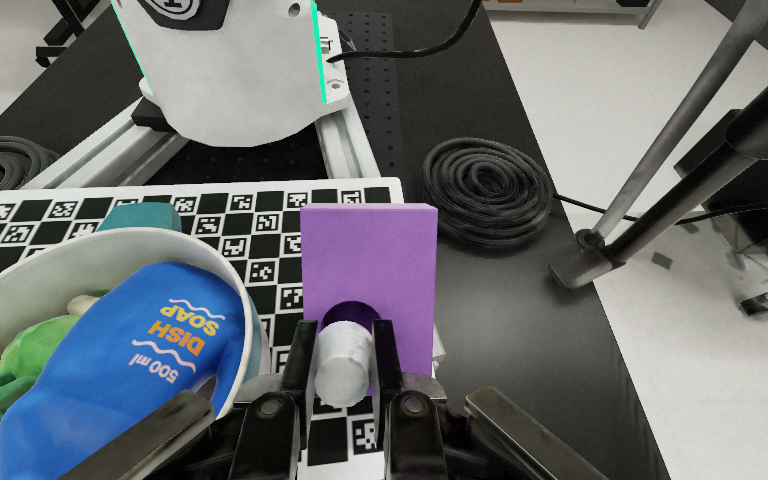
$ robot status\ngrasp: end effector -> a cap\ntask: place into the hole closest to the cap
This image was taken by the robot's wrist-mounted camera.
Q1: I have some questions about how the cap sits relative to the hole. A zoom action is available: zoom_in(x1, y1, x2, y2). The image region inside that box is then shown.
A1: zoom_in(250, 250, 410, 410)
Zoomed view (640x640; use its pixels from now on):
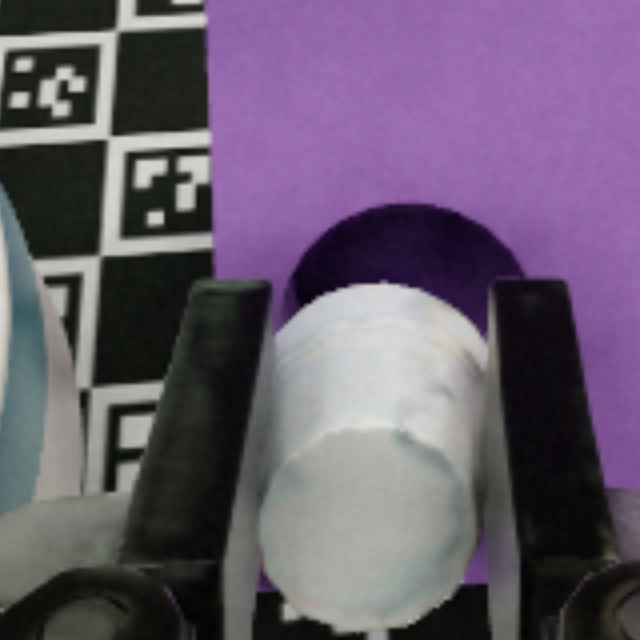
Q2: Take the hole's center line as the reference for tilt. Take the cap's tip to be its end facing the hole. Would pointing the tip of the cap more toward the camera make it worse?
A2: No
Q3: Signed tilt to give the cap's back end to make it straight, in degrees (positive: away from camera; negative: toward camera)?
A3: +3°
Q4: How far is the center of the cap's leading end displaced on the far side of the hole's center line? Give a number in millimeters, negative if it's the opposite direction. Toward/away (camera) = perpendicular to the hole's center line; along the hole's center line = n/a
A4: +4.3
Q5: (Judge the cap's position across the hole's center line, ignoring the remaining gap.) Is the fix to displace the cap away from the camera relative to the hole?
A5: No
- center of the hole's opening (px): (407, 327)
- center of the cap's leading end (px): (377, 400)
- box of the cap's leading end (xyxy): [253, 281, 500, 518]
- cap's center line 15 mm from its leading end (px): (372, 475)
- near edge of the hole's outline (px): (416, 202)
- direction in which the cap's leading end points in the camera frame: [-0.08, -0.14, 0.99]
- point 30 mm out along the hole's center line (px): (400, 483)
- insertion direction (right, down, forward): [-0.07, -0.18, 0.98]
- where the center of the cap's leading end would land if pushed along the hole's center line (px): (380, 364)
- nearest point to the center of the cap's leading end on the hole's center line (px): (406, 361)
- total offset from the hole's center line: 5.0 mm
